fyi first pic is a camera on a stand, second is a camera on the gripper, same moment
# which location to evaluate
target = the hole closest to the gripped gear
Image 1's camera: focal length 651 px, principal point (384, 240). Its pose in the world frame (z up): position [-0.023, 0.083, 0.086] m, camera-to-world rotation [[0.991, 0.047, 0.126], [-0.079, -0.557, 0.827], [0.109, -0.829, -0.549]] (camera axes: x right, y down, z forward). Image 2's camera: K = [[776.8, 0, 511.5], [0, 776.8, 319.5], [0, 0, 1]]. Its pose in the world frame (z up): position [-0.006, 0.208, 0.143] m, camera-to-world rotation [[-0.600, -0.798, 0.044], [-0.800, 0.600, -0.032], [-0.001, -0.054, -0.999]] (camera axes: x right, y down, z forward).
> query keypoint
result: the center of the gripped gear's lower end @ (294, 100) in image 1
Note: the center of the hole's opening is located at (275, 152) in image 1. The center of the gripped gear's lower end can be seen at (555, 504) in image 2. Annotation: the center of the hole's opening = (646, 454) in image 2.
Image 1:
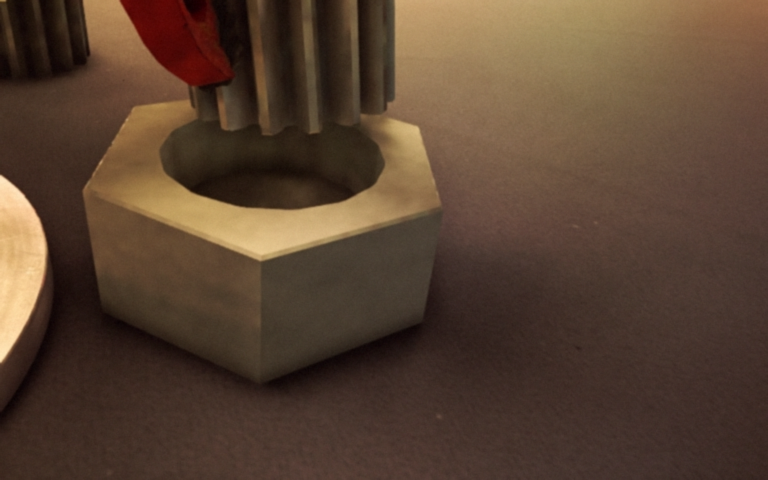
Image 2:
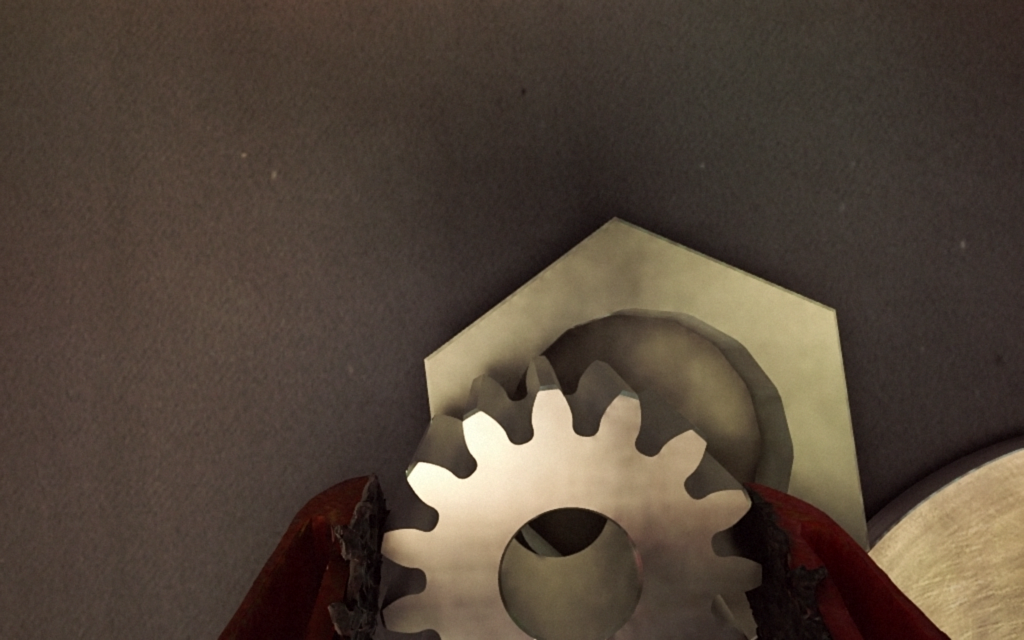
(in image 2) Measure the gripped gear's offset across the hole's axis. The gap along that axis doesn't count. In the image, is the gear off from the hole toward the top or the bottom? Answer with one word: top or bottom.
bottom
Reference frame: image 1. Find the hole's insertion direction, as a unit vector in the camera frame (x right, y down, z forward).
[-0.11, 0.83, 0.55]
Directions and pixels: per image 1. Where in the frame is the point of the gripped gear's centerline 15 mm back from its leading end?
(289, 27)
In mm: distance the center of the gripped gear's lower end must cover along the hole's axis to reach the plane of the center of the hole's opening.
5 mm
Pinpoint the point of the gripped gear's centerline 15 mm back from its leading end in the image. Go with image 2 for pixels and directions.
(563, 543)
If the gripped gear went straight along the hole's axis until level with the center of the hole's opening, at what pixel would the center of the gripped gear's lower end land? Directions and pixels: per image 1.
(294, 122)
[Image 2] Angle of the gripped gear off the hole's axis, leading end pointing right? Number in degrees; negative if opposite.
-0.5
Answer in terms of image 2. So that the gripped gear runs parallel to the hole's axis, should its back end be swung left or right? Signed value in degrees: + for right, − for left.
-0.5
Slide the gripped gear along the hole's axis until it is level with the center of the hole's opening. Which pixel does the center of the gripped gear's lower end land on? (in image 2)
(553, 497)
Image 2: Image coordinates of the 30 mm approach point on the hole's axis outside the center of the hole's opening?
(693, 486)
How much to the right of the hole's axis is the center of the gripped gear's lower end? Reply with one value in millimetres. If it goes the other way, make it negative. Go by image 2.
-14
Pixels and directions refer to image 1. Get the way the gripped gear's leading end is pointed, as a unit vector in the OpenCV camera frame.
[0.01, 0.87, 0.50]
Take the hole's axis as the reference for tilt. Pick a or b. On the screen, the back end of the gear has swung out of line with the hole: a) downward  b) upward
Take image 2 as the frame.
a
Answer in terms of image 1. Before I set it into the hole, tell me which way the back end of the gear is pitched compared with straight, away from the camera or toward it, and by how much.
Away from the camera by 4.5°
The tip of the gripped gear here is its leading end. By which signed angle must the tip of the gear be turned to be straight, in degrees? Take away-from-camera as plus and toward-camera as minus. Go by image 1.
+4.5°
